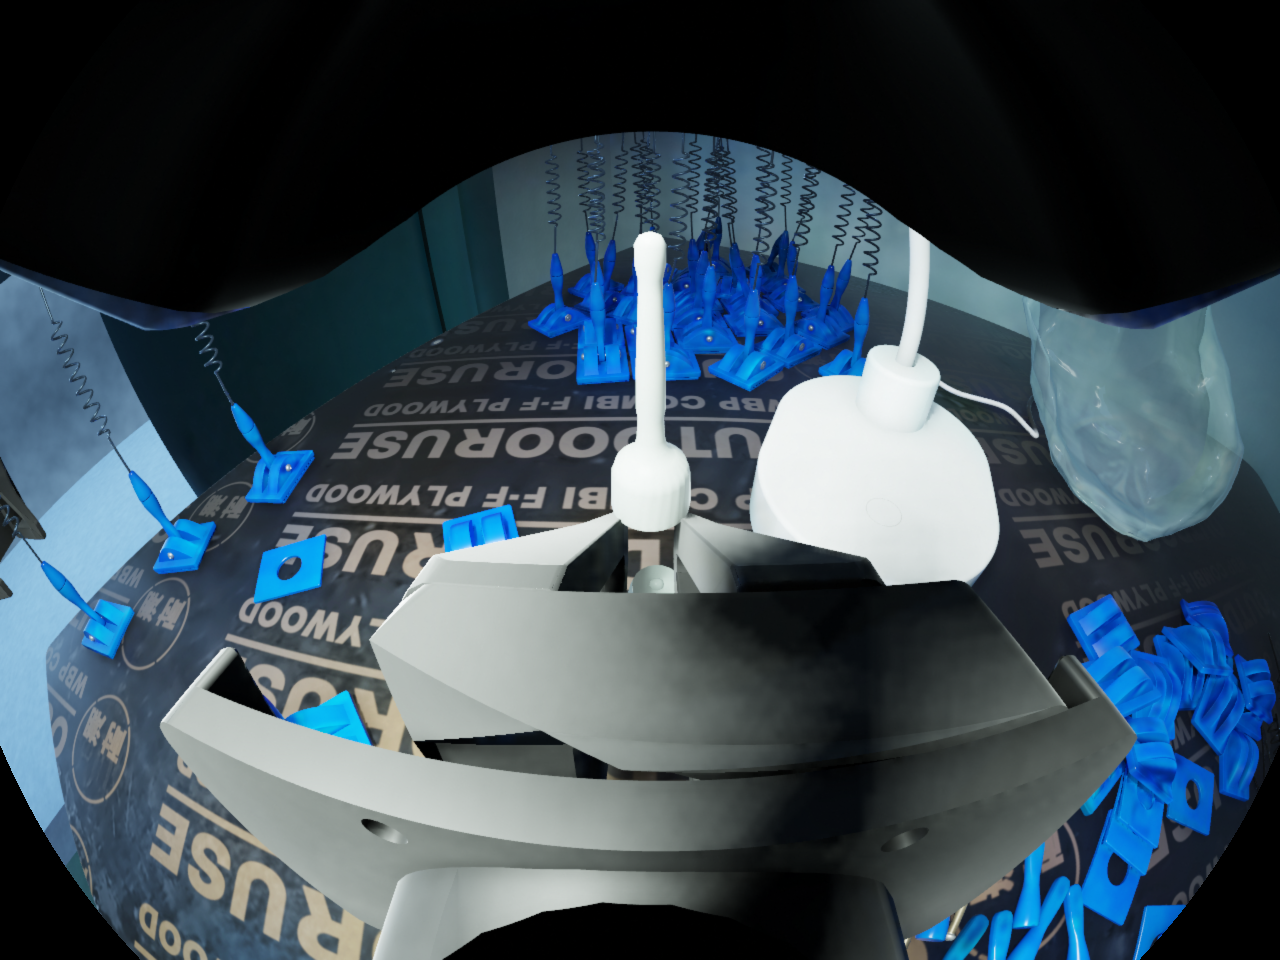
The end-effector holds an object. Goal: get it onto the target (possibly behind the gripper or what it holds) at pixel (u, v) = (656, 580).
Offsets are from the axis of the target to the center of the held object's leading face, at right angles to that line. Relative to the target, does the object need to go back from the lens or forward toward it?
Forward toward the lens, 2.0 mm.
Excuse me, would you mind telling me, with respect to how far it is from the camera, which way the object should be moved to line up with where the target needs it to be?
Nearer the camera
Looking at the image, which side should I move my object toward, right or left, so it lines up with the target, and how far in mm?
Right, 1.7 mm
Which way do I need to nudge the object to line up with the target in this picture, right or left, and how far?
Right, 1.7 mm
